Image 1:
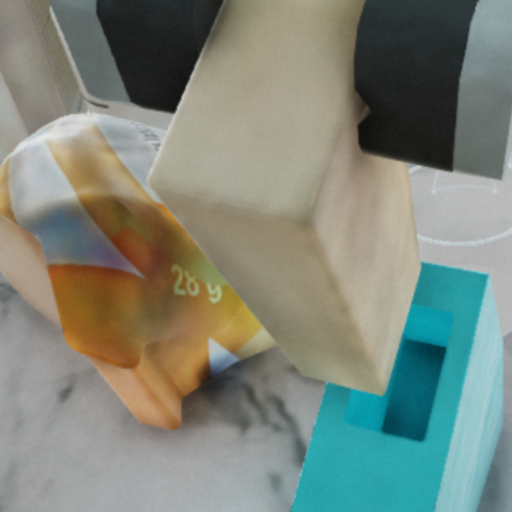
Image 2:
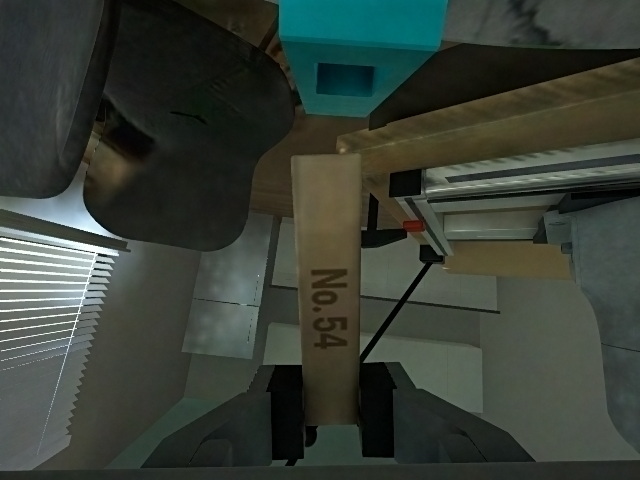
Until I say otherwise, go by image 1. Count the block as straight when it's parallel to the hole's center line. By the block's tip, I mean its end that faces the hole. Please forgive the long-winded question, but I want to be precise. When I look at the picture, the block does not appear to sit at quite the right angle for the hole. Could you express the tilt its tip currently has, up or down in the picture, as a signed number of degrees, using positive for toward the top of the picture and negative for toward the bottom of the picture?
-2°

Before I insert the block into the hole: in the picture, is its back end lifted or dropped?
Lifted

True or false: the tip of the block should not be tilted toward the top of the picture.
False

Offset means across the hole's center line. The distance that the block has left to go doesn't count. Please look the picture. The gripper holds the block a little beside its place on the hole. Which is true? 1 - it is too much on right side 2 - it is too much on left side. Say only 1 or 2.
2

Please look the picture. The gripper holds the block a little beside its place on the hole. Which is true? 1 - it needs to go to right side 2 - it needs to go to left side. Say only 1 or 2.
1

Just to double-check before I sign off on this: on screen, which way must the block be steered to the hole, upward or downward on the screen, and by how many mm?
Downward, 5.0 mm

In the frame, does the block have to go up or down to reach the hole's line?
It has to go down in the frame.

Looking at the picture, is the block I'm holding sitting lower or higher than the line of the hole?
higher

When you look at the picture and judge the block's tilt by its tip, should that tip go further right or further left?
The tip should go further right.

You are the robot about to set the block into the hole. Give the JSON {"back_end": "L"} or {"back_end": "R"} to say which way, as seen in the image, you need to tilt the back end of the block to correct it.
{"back_end": "L"}

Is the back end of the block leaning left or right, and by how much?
Right, 6°
